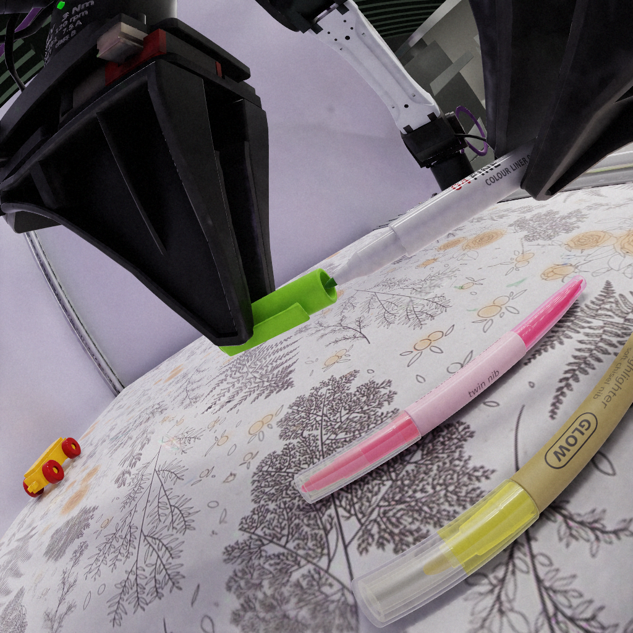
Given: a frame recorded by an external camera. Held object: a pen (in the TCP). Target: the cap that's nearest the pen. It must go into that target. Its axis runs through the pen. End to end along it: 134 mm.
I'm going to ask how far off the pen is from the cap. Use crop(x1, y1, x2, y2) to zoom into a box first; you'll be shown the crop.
crop(280, 210, 410, 340)
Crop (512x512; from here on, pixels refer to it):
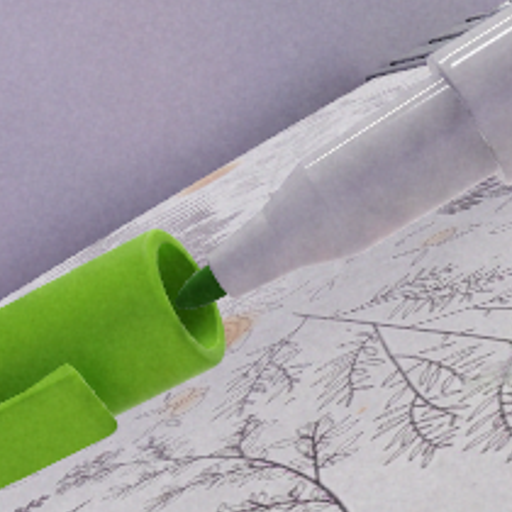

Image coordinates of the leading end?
(176, 305)

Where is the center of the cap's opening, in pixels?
(187, 295)

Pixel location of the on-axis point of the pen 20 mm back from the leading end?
(422, 149)

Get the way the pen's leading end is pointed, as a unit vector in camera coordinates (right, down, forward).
[-0.83, 0.51, 0.23]

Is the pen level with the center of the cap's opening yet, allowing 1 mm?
Yes

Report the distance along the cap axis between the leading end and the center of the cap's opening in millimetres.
1 mm

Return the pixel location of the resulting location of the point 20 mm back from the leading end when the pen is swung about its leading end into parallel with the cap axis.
(437, 177)

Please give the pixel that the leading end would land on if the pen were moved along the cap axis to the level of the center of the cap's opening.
(168, 309)

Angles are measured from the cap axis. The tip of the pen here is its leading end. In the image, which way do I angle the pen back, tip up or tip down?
Tip up

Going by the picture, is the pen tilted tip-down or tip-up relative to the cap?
tip-down

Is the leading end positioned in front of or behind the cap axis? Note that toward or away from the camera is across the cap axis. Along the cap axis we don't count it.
In front

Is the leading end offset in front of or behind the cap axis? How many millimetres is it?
In front, 5 mm

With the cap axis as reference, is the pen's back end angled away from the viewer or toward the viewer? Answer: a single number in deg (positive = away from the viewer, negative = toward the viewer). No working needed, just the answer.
9

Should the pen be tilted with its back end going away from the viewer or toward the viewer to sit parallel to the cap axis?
Toward

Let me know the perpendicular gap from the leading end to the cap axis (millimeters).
5 mm
